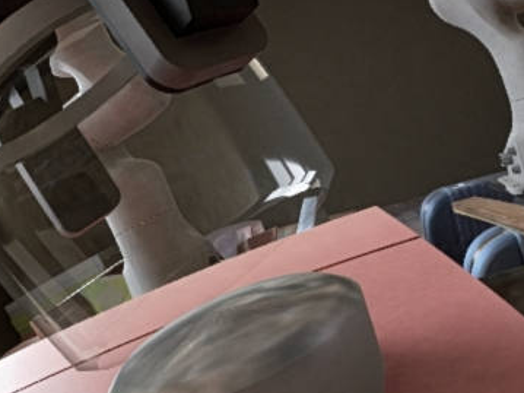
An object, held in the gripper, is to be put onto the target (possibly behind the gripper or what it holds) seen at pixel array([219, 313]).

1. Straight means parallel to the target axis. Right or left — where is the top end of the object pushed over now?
It is pushed over to the left.

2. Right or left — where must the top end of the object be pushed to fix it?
It must be pushed to the right.

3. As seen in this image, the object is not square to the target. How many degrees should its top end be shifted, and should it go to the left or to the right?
14 degrees, to the right

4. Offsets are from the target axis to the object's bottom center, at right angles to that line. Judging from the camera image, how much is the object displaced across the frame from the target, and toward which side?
1.3 mm toward the right

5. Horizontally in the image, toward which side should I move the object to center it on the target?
The left.
